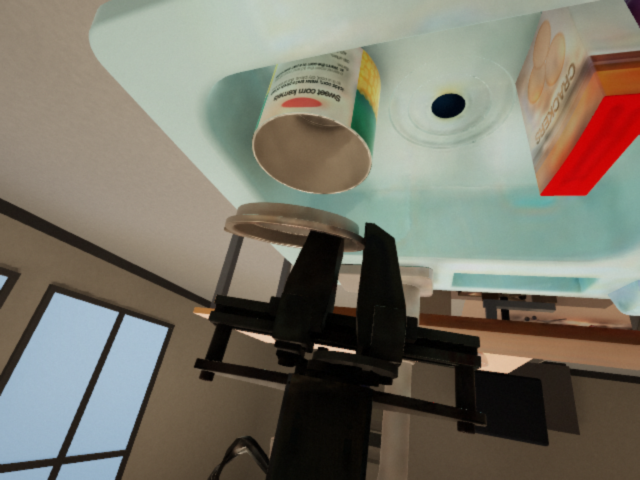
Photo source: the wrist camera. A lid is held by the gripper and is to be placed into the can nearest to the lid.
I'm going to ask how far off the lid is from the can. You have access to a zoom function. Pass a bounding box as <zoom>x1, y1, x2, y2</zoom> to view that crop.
<zoom>180, 20, 450, 290</zoom>
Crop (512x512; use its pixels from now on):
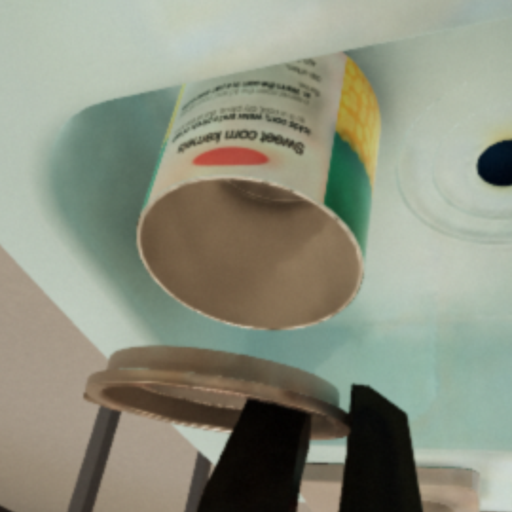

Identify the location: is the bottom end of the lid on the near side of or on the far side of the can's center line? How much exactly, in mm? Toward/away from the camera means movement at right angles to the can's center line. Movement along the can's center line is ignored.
near side, 0.2 mm

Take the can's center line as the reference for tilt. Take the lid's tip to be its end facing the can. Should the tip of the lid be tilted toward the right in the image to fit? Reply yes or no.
yes

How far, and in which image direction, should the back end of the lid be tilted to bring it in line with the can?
3° to the left

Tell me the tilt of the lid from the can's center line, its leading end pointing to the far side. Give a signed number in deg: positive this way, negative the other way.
-16

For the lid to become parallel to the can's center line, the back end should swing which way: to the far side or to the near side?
near side
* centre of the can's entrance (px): (248,265)
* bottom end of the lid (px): (225,380)
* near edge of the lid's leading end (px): (234,351)
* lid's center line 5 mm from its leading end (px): (222,400)
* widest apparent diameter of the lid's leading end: 233 px
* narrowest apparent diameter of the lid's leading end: 49 px
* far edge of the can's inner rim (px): (236,324)
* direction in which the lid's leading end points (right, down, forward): [0.14, -0.98, 0.16]
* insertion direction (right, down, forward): [0.16, -0.89, 0.42]
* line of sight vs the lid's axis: 78°
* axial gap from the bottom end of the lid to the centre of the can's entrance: 34.6 mm
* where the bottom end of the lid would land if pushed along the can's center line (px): (250,265)
